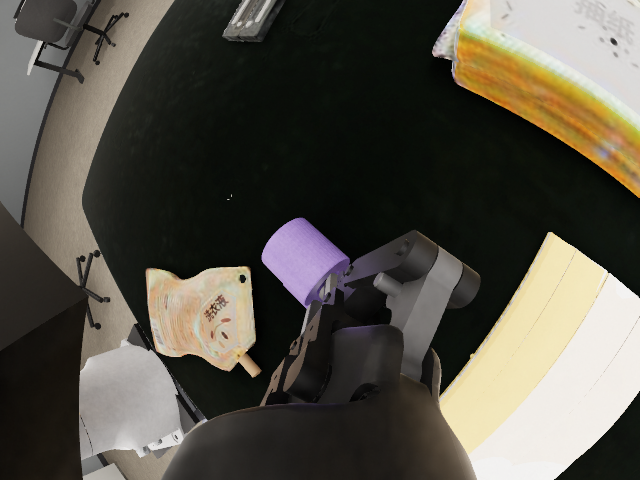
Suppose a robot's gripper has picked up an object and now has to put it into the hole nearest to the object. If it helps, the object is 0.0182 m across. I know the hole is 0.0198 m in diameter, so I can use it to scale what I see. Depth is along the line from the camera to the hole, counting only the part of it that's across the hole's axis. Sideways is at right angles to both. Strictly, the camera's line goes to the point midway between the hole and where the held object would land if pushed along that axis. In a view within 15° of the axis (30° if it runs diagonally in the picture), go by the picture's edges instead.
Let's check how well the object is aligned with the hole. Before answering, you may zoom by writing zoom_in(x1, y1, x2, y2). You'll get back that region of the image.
zoom_in(280, 240, 380, 340)
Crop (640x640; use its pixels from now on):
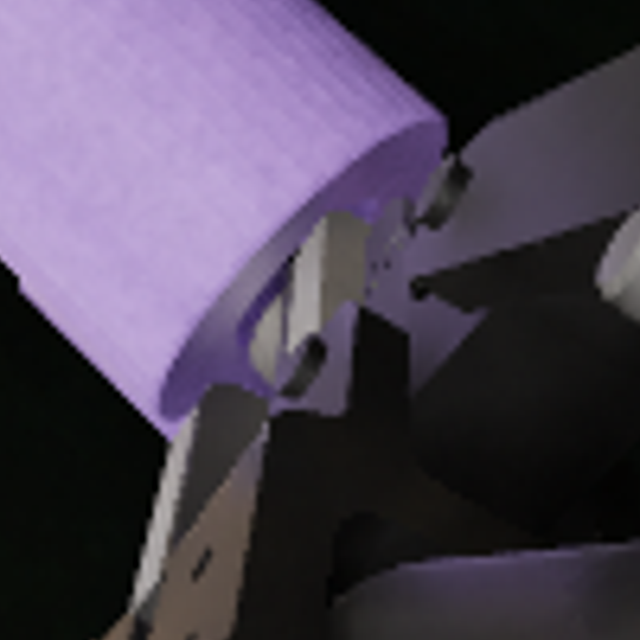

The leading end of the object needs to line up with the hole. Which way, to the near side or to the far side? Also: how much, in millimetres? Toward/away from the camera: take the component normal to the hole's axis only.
Hard to tell from this view: somewhere between 3.0 mm to the near side and 9.0 mm to the far side. I'd look again from closer, or from another side.

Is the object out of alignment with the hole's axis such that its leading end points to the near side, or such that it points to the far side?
Far side
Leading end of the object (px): [306, 311]
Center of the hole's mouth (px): [306, 273]
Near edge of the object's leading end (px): [281, 287]
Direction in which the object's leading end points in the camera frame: [-0.62, -0.56, 0.55]
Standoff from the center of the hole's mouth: 3.1 mm
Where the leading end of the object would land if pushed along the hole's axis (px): [284, 290]
